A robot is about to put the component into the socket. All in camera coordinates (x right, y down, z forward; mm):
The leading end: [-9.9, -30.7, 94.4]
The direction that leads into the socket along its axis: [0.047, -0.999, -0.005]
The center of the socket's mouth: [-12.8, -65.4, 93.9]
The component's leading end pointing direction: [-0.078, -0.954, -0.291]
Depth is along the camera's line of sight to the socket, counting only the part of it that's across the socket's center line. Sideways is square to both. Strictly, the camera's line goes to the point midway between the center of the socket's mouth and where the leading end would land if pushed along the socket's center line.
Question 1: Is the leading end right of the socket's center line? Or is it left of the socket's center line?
Right
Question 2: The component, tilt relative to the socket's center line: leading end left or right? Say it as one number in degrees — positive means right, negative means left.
-9.4
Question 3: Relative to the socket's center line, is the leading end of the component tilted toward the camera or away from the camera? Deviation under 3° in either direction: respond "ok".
Toward
